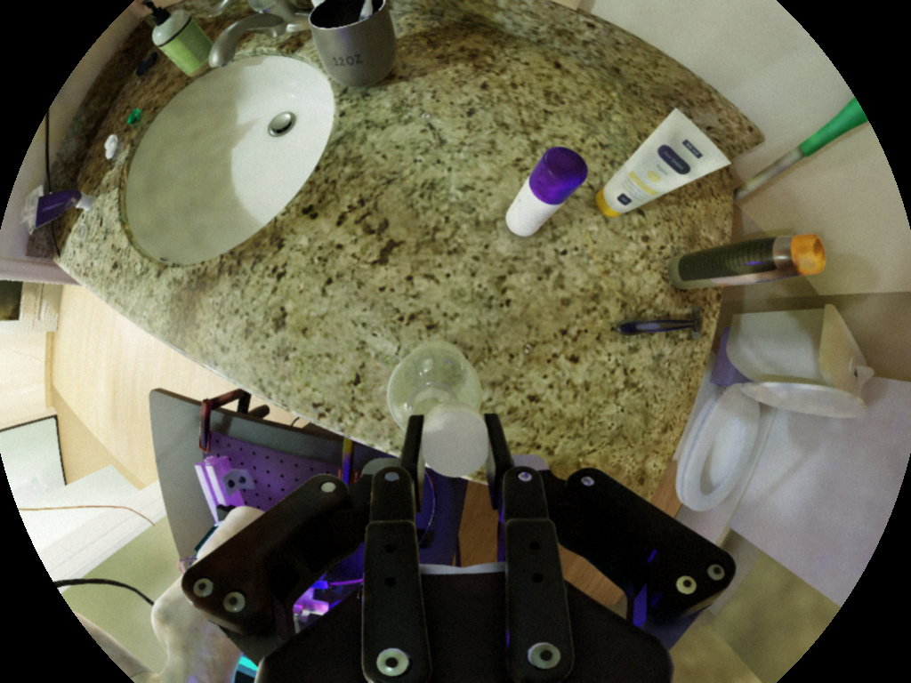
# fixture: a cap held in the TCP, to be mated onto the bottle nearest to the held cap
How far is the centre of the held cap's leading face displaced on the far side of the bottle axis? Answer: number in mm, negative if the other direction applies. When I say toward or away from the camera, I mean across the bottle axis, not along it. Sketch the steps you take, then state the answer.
Leading end at (453, 432), bottle at (432, 415)
Gap along the axis ≈ 17.9 mm
Pushed straight on, it lands at (452, 420)
Its miss has a component of 4.7 px further from the camera
Scale that way ≈ 1.96 px/mm
Offset = 4.7 / 1.96 = 2.4 mm
Answer: 2.4

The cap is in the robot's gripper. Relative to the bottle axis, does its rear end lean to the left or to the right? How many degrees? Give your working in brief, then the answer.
Leading end at (453, 432)
10 mm back along its center line: (454, 439)
If it were straight, that would be at (454, 440)
The difference has a component of 0.1 px to the right
At about 2.48 px/mm, that's 0.1 / 2.48 = 0.0 mm
Its rear end leans asin(0.0 / 10) = 0° that way
Answer: 0°

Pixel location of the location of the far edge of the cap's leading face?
(453, 461)

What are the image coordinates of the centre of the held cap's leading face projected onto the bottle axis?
(431, 427)
